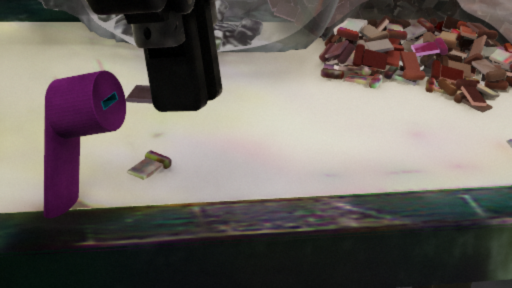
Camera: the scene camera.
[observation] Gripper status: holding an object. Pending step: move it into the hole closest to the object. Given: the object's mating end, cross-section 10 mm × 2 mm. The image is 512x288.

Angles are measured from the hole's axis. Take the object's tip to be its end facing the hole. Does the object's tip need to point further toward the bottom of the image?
Yes
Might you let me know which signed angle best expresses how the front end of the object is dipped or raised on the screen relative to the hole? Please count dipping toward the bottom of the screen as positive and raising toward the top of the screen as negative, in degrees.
-11.4°
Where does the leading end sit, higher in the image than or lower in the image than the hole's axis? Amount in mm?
1.5 mm higher
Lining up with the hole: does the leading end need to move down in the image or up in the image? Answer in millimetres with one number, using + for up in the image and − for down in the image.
-1.5
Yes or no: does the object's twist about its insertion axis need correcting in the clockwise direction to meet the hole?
Yes
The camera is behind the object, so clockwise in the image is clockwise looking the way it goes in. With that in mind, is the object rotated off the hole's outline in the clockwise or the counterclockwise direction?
It's rotated off in the counterclockwise direction.
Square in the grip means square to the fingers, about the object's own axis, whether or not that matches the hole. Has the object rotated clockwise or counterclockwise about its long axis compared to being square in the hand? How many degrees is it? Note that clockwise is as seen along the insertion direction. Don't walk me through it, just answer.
18.7° counterclockwise
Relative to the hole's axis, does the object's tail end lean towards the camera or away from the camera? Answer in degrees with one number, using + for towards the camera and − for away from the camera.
-1.0
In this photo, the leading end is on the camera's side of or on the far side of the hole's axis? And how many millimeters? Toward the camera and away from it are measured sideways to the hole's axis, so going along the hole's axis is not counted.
4.7 mm to the far side
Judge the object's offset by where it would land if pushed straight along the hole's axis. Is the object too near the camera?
No
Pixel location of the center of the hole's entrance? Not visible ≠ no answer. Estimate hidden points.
(109, 100)
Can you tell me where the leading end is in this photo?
(131, 93)
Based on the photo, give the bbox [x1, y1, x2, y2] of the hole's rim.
[102, 92, 117, 109]
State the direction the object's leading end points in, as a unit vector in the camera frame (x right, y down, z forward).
[-0.92, -0.07, 0.38]
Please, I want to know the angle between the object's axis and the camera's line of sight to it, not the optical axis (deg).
60.6
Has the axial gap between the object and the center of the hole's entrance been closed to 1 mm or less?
no
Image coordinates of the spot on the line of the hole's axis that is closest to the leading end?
(125, 97)
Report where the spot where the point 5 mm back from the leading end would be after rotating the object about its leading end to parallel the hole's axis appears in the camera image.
(141, 91)
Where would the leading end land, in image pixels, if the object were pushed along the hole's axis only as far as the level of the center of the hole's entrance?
(115, 96)
